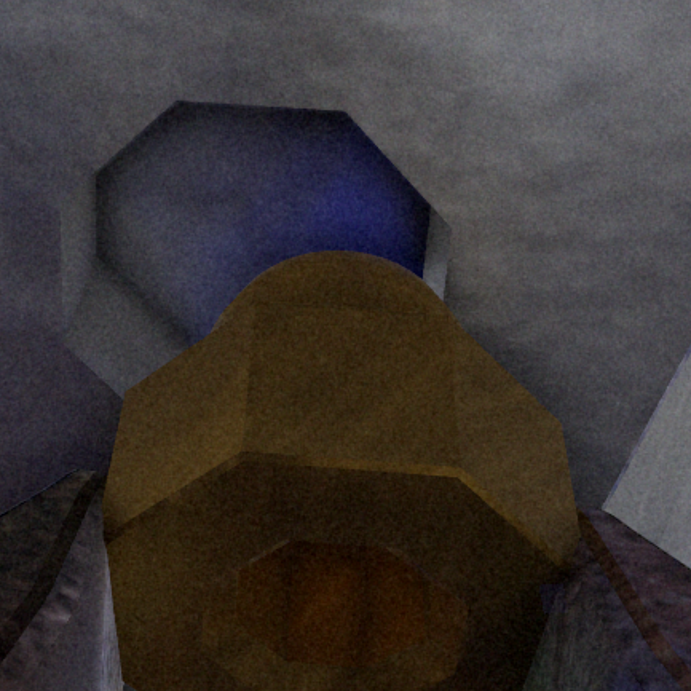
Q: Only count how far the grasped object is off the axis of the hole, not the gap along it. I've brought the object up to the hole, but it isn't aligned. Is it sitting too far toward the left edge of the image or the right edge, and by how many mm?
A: The right edge, 5.6 mm

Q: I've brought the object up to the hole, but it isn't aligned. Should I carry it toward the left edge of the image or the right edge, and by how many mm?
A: The left edge, 5.6 mm

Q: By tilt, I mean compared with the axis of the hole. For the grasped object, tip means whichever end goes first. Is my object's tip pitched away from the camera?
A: No.

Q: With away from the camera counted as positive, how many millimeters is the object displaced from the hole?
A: 1.8 mm

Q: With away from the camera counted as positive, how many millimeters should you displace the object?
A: -1.8 mm
